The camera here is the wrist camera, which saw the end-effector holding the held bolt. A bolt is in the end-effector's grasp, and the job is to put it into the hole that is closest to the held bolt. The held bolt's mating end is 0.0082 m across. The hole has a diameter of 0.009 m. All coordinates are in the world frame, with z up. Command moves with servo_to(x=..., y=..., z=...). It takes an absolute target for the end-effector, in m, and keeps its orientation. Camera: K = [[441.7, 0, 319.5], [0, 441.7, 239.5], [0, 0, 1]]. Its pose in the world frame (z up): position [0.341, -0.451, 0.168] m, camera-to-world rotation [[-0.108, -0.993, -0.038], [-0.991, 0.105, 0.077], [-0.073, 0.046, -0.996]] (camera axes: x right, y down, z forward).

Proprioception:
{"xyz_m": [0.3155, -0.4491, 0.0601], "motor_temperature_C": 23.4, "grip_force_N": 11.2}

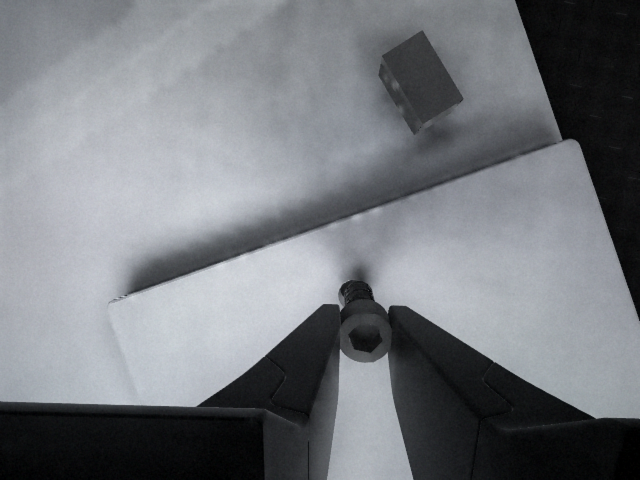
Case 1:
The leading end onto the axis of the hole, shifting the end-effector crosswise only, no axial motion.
servo_to(x=0.3145, y=-0.4477, z=0.0601)
